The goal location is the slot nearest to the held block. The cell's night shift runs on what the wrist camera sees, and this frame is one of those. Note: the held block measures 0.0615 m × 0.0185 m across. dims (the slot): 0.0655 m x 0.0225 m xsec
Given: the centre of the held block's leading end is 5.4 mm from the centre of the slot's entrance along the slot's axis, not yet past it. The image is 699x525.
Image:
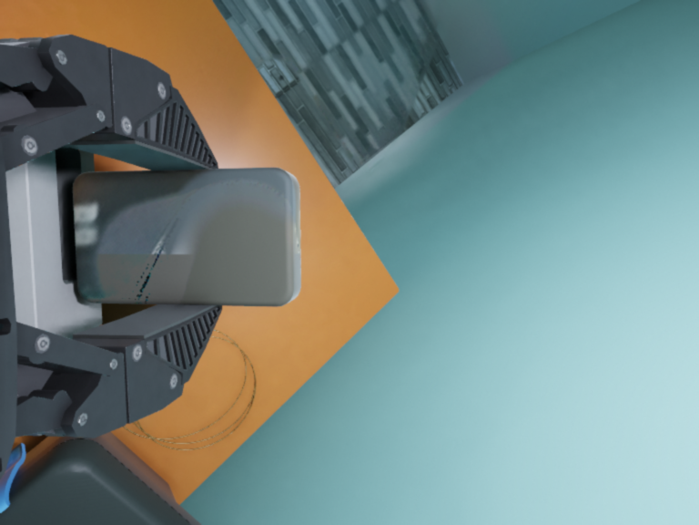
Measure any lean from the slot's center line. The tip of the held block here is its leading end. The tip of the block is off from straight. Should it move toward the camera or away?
toward
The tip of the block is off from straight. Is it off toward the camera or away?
away
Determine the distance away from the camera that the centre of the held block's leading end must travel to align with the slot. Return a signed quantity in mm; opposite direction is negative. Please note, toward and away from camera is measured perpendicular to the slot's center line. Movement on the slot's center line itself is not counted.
-1.3
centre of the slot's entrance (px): (71,214)
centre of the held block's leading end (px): (86,238)
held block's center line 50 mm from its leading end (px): (183,237)
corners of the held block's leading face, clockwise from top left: (69,178), (97,183), (102,291), (75,296)
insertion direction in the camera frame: [-0.99, 0.02, -0.14]
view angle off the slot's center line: 64°
